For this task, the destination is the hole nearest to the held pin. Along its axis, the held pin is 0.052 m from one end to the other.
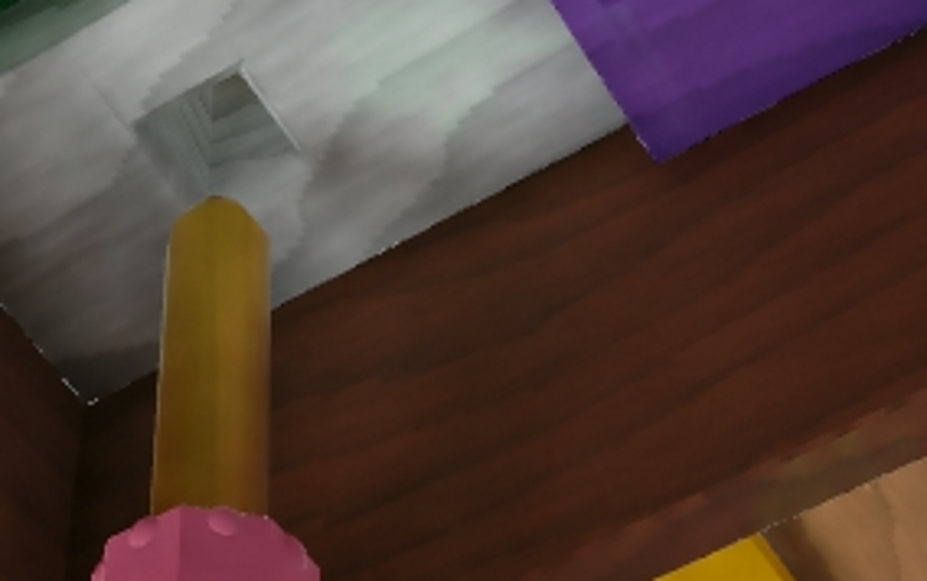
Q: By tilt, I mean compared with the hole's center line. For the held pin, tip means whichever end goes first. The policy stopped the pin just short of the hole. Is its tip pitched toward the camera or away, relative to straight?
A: Its tip is pitched toward the camera.
